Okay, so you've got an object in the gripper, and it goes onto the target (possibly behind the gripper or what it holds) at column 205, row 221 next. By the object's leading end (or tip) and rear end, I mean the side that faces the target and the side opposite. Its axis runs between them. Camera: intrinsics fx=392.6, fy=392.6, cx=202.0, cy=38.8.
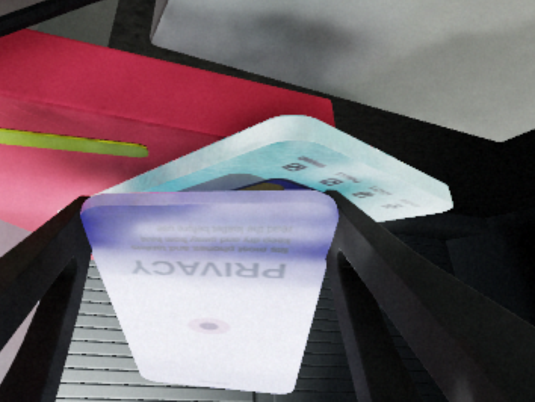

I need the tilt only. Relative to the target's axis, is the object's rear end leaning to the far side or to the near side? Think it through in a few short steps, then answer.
If it were straight, the object would be seen about 89° from end-on
It's seen about 71° from end-on
Its rear end leans 89 - 71 = 18° to the near side, so its leading end points to the far side
Answer: Near side
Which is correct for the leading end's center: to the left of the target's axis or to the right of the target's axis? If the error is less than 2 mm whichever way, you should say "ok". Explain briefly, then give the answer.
Leading end at (210, 313), target at (205, 221)
Gap along the axis ≈ 27.5 mm
Pushed straight on, it lands at (214, 227)
Its miss has a component of 9.0 px right
Scale that way ≈ 2.63 px/mm
Offset = 9.0 / 2.63 = 3.4 mm
Answer: Right
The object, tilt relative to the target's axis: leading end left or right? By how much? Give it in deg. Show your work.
Leading end at (210, 313)
10 mm back along its center line: (209, 348)
If it were straight, that would be at (209, 349)
The difference has a component of 0.1 px left
At about 3.01 px/mm, that's 0.1 / 3.01 = 0.0 mm
Its rear end leans asin(0.0 / 10) = 0° that way
Answer: 0°
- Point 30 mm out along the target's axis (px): (200, 321)
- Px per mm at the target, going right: 2.7
